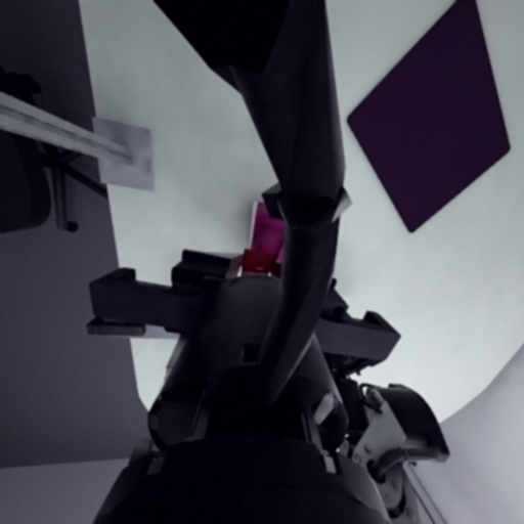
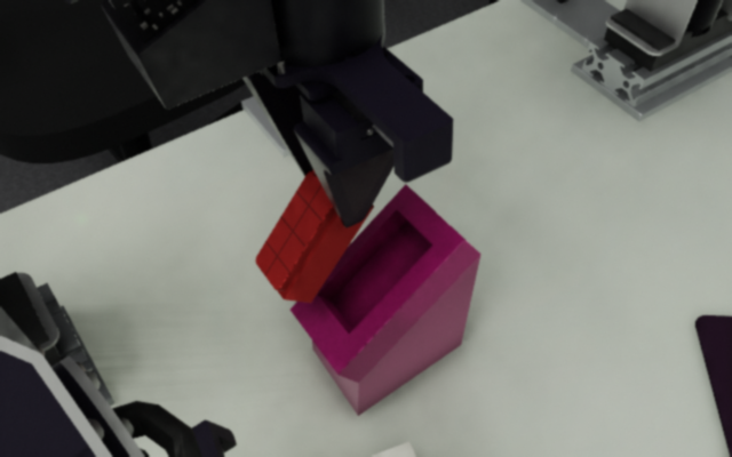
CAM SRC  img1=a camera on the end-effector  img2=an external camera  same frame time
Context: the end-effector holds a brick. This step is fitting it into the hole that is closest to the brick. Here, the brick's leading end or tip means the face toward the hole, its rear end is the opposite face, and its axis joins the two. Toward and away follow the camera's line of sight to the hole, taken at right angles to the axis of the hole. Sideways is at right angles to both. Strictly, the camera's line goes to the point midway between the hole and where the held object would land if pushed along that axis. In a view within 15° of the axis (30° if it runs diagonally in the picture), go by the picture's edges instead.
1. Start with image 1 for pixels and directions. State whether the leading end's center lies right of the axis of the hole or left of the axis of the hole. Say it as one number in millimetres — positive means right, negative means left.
-14.5
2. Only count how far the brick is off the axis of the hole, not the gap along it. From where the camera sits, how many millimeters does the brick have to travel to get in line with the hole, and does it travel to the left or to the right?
14.5 mm, to the right
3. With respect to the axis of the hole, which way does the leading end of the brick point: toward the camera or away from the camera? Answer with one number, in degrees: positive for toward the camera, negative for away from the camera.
+15.4
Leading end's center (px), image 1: (256, 261)
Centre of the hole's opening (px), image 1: (269, 244)
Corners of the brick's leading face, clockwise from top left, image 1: (244, 248), (273, 253), (264, 271), (242, 267)
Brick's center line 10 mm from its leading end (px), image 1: (254, 269)
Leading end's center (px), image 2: (326, 237)
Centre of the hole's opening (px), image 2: (373, 270)
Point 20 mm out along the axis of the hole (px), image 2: (354, 258)
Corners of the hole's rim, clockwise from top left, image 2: (396, 209), (432, 244), (348, 334), (317, 294)
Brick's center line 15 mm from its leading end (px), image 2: (305, 233)
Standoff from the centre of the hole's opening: 31.0 mm
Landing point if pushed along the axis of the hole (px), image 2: (356, 257)
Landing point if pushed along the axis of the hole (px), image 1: (258, 243)
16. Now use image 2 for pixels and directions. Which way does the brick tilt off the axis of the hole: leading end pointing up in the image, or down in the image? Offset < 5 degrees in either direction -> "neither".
Up
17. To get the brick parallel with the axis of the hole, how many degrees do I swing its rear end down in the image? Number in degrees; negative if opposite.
-15.2
